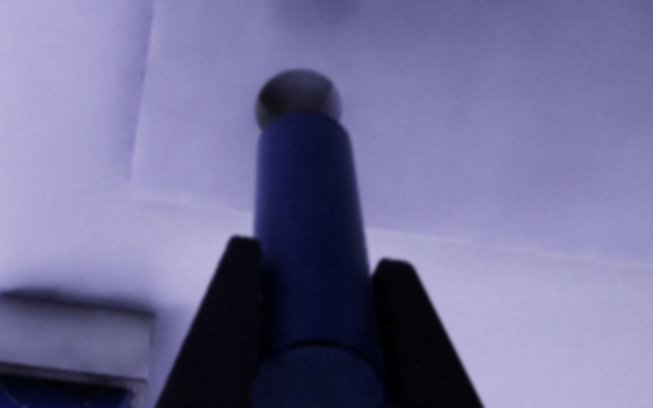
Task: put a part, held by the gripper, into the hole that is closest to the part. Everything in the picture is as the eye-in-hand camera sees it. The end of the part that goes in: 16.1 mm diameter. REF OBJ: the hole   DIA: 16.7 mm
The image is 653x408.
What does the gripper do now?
Swing the part's back end 4° right and 4° towards the camera, pivoting on its leading end. Move the part 3.7 mm away from the camera. Then slide it straight in.
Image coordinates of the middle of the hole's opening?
x=299, y=109
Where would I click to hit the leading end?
x=304, y=150
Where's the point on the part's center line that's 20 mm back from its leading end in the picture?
x=308, y=227
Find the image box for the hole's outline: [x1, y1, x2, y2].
[255, 70, 342, 147]
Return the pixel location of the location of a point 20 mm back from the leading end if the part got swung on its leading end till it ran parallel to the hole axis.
x=317, y=217
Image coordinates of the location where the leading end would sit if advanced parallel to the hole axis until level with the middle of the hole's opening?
x=293, y=92
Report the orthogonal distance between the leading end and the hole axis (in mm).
3.7
